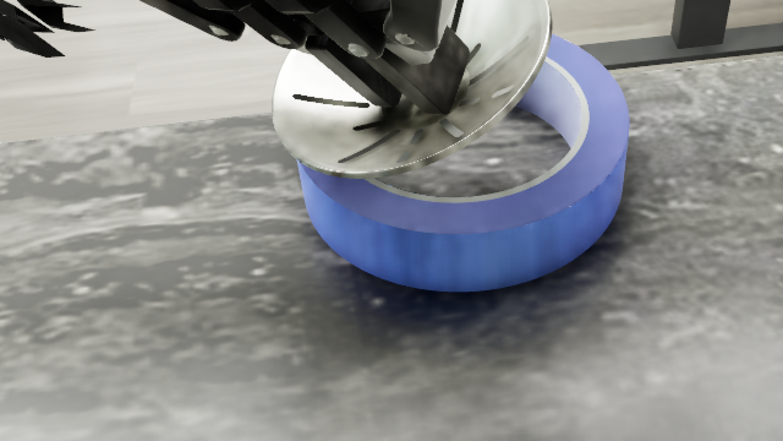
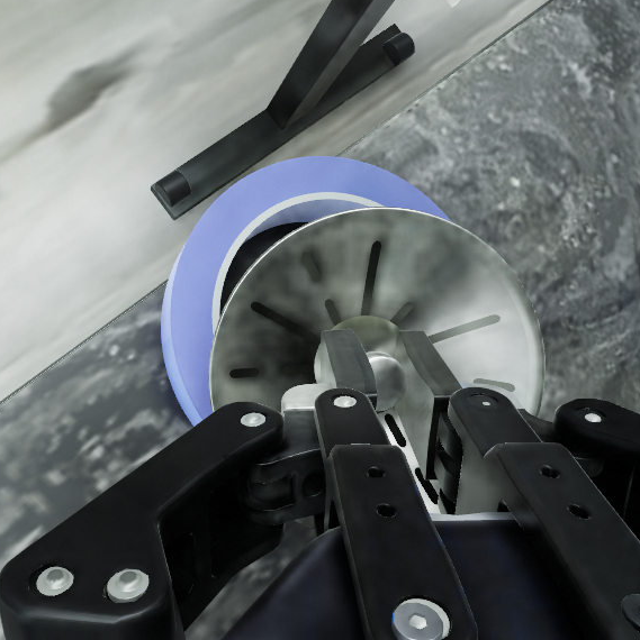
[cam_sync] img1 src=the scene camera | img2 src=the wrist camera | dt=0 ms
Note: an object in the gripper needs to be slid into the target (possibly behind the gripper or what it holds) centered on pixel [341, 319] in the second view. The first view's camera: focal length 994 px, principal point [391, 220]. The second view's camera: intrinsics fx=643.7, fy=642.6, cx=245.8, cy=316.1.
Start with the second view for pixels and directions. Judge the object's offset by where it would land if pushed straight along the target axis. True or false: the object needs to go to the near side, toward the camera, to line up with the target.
False
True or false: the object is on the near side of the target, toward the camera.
True
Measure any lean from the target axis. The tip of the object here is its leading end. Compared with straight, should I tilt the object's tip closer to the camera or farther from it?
Closer to the camera.
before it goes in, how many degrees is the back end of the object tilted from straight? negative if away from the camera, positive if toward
+16°
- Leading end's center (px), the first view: [427, 95]
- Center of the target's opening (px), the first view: [458, 112]
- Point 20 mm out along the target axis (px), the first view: [456, 60]
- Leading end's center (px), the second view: [364, 364]
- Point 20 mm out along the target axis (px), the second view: [370, 309]
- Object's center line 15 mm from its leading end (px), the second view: [376, 375]
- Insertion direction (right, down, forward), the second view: [-0.25, 0.15, 0.96]
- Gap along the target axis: 0.0169 m
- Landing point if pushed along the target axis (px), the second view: [340, 368]
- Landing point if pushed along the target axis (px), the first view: [430, 139]
